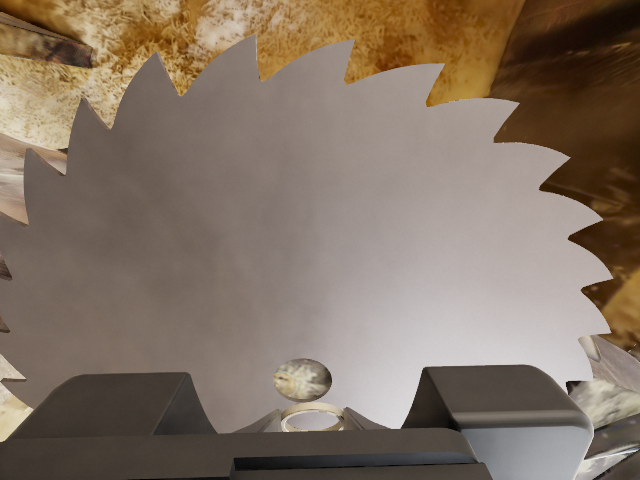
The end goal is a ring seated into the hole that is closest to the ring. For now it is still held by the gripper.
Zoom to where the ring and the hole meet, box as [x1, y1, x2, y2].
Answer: [190, 320, 340, 470]
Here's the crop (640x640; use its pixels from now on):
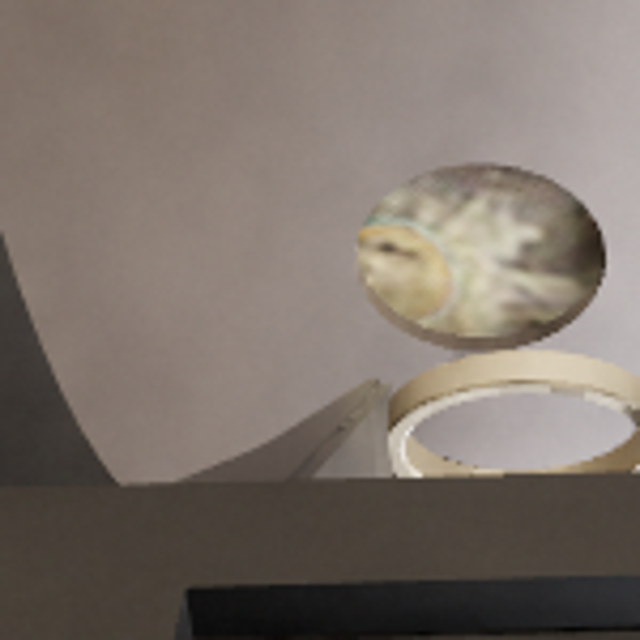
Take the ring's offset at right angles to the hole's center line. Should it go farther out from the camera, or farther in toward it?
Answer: Farther in toward the camera, 2.4 mm.
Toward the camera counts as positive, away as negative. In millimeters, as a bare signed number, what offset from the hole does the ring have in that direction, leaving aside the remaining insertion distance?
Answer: -2.4
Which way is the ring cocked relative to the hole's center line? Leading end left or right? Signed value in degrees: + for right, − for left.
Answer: -1
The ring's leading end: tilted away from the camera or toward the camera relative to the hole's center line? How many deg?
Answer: toward, 14°
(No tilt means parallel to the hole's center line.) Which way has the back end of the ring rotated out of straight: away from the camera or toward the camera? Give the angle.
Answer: Away from the camera, 14°
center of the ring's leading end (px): (523, 417)
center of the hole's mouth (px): (481, 261)
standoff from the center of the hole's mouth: 19.1 mm
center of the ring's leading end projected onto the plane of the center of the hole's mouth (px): (523, 276)
